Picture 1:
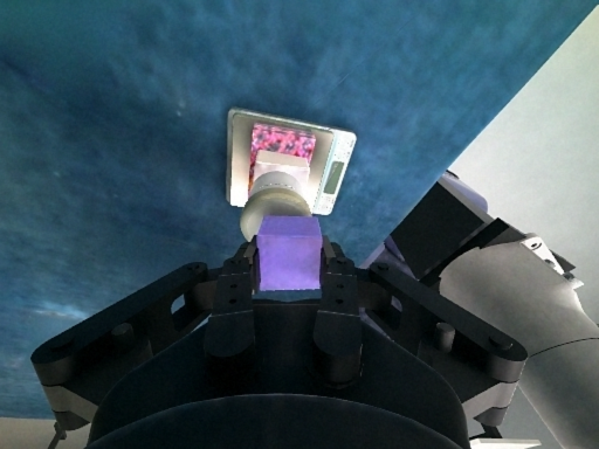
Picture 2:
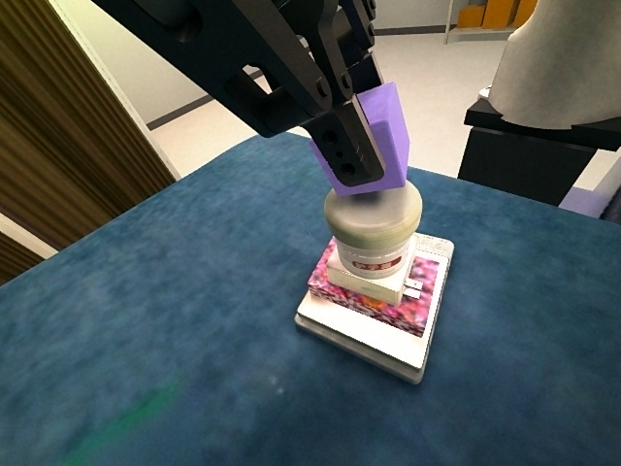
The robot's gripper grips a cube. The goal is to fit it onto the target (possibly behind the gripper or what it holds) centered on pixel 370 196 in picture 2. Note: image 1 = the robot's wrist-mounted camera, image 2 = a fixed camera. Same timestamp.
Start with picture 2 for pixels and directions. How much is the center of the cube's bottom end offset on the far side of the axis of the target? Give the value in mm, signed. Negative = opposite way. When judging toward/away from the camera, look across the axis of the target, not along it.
9.8
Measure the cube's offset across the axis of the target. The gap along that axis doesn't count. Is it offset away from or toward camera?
Away
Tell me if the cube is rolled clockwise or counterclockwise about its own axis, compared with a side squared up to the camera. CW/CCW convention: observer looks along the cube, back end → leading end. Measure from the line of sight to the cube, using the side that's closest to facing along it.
Clockwise
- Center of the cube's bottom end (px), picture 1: [290, 238]
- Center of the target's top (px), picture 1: [276, 229]
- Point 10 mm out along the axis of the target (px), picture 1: [276, 238]
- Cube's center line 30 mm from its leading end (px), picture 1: [290, 260]
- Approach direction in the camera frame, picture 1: [-0.08, -0.61, 0.79]
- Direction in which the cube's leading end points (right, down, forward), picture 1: [-0.02, -0.38, 0.92]
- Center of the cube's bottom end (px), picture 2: [374, 170]
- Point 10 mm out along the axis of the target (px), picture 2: [370, 181]
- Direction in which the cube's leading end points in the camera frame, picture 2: [0.45, 0.63, 0.64]
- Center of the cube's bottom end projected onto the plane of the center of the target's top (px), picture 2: [374, 185]
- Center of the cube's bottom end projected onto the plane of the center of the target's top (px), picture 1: [290, 229]
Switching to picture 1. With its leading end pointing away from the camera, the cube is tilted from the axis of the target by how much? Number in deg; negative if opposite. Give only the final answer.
15
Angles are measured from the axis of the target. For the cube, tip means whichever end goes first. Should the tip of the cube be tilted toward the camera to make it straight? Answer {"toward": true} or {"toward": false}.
{"toward": true}
